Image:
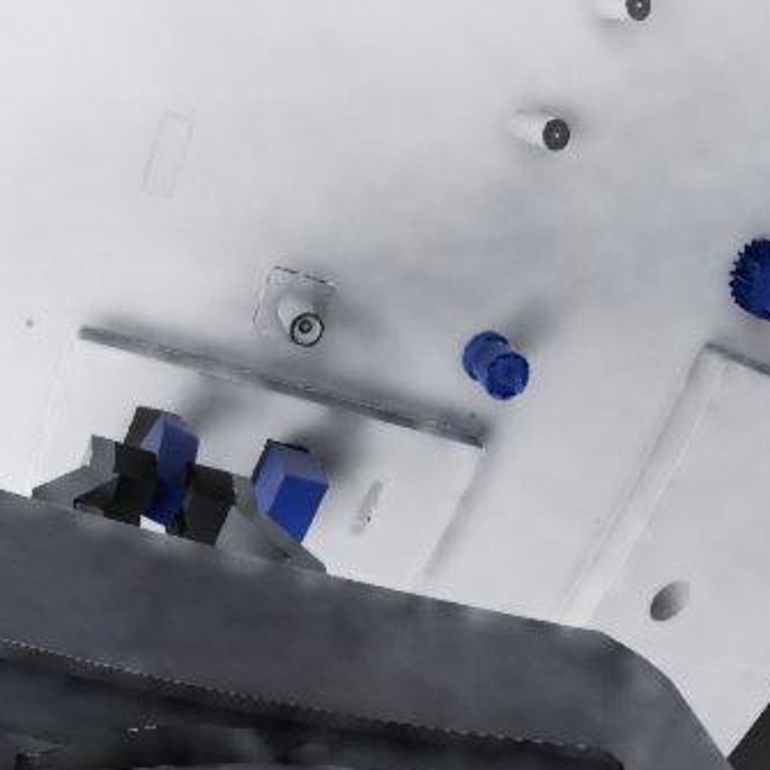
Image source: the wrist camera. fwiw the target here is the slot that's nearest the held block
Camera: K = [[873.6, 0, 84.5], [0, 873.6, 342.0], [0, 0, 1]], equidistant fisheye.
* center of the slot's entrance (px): (145, 451)
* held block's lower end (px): (155, 445)
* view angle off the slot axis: 28 degrees
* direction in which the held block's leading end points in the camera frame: [0.03, -0.35, 0.94]
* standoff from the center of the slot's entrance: 0.67 cm
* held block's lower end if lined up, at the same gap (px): (146, 463)
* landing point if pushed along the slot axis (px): (154, 433)
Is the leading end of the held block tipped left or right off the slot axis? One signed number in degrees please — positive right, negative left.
1
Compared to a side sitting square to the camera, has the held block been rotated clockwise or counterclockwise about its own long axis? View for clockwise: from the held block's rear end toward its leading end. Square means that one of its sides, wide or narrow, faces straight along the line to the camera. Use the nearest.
clockwise
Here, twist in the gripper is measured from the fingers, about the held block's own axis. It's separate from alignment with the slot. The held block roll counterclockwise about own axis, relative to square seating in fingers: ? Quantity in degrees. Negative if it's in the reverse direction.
-13
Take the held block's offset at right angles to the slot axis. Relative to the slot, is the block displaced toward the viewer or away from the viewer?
Toward the viewer
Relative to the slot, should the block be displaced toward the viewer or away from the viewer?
Away from the viewer
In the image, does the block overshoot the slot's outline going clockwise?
Yes.
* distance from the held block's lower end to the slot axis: 0.54 cm
